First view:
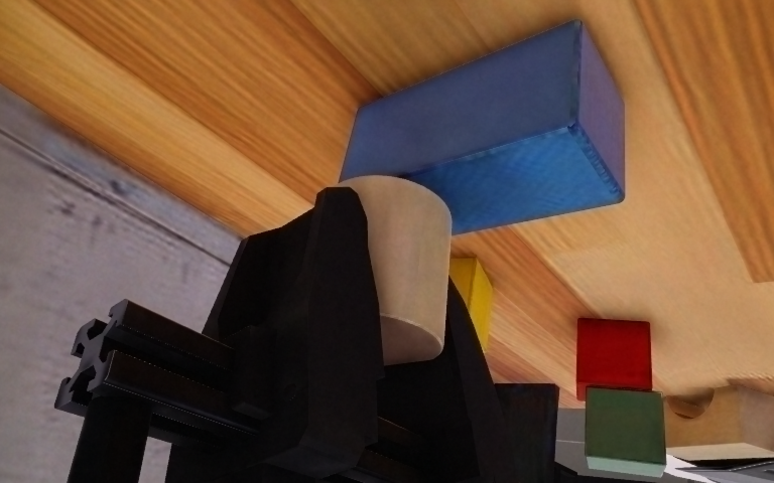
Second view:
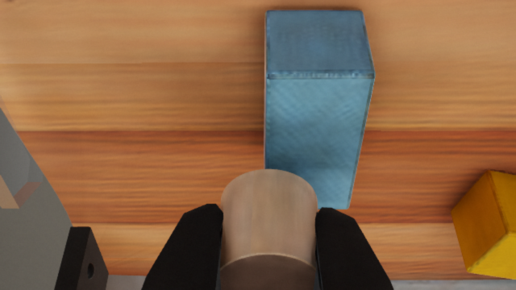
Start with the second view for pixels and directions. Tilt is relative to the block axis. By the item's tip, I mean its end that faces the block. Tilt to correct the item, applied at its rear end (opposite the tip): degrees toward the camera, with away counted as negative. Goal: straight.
-5.7°
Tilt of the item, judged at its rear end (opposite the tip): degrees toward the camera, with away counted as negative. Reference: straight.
5.7°
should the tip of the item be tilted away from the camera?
no
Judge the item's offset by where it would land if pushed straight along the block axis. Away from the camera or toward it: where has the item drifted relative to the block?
Away from it
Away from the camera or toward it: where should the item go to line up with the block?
Toward it
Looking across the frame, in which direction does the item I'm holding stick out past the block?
To the left.
